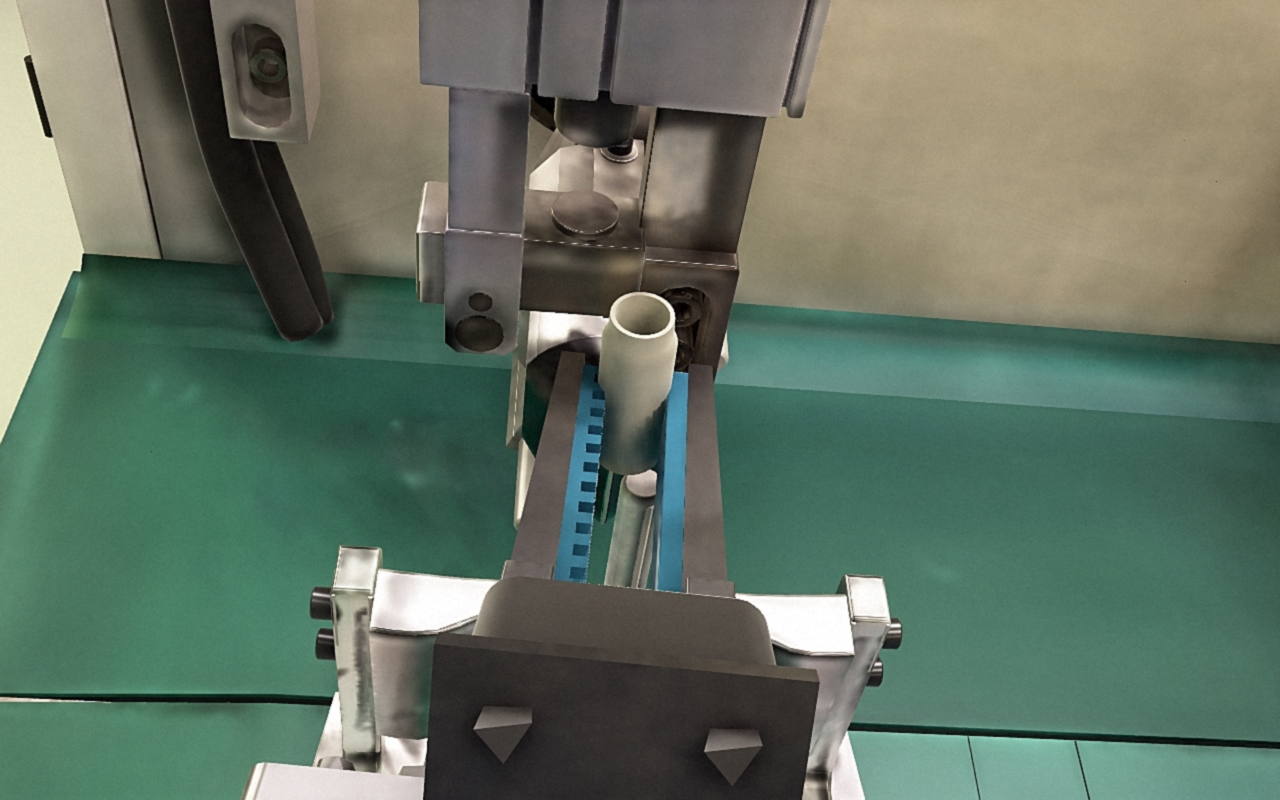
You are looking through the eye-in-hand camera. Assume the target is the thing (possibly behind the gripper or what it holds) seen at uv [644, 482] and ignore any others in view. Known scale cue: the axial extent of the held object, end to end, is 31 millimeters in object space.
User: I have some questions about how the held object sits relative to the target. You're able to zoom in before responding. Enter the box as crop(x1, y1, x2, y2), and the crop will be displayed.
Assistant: crop(500, 300, 740, 540)
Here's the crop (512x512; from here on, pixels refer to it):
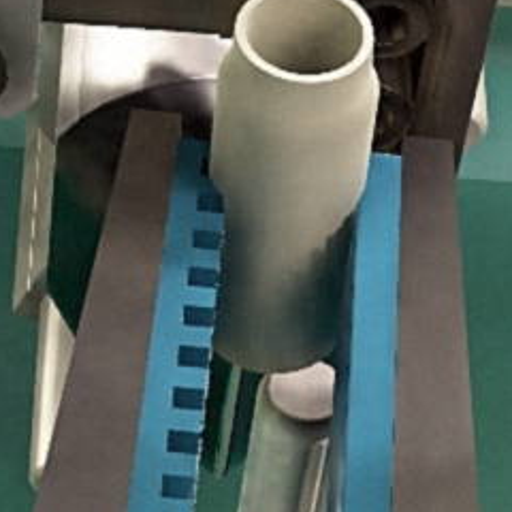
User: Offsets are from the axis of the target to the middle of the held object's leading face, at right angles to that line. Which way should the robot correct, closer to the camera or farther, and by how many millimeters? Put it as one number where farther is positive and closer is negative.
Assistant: -1 mm
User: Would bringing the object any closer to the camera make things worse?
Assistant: No
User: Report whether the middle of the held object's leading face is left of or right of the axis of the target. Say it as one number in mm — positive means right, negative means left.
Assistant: -4
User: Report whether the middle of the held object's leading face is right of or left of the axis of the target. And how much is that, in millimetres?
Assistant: 4 mm left
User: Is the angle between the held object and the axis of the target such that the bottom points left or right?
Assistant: Right
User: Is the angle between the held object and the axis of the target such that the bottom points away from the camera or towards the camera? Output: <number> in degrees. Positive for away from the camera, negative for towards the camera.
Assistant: 2
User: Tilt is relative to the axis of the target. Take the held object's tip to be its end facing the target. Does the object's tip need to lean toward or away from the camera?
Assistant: It needs to lean toward the camera.
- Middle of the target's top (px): (307, 388)
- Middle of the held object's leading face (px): (270, 319)
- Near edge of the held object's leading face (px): (259, 377)
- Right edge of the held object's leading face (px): (343, 331)
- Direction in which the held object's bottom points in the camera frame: [-0.08, 0.65, 0.75]
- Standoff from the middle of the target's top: 6 mm
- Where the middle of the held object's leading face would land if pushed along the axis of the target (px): (262, 366)
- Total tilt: 2°
